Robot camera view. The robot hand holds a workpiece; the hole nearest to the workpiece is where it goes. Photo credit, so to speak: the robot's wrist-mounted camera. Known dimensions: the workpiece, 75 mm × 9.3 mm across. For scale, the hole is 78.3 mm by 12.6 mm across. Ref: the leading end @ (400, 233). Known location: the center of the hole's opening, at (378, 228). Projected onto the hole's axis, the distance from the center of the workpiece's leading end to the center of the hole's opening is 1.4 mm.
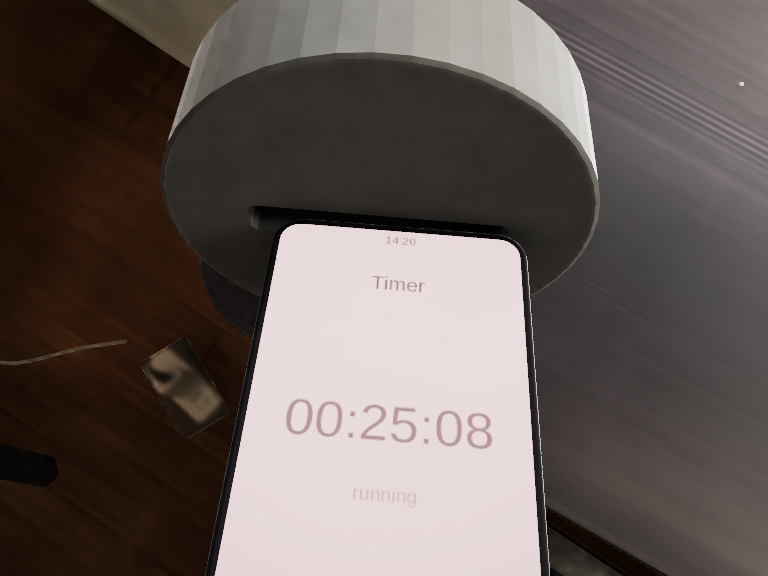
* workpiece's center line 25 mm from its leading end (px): (396, 303)
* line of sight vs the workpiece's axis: 51°
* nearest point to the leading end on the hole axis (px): (377, 232)
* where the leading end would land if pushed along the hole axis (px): (400, 230)
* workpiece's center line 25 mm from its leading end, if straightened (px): (396, 305)

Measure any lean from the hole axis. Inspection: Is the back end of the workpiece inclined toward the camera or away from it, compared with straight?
The back end is inclined 3° toward the camera.

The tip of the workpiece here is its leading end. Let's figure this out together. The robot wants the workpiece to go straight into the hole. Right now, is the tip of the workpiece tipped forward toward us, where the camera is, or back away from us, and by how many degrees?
Back away from us, 3 degrees.

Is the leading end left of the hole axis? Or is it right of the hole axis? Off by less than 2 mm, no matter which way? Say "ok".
right

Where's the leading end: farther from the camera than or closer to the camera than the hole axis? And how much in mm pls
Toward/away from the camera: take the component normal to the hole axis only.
0.1 mm farther

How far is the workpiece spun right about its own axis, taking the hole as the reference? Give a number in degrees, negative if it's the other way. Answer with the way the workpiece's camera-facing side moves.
-1
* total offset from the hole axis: 6.9 mm
